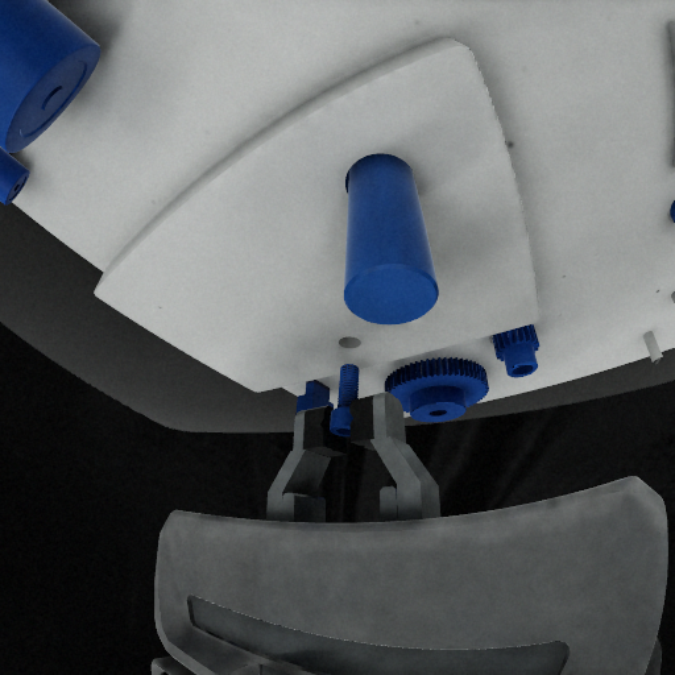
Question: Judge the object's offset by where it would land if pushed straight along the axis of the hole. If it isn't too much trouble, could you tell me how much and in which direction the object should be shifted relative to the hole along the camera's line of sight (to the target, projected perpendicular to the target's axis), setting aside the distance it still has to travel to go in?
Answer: 10.6 mm toward the camera
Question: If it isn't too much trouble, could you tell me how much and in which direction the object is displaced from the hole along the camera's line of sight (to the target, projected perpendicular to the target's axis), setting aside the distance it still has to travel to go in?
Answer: 10.6 mm away from the camera
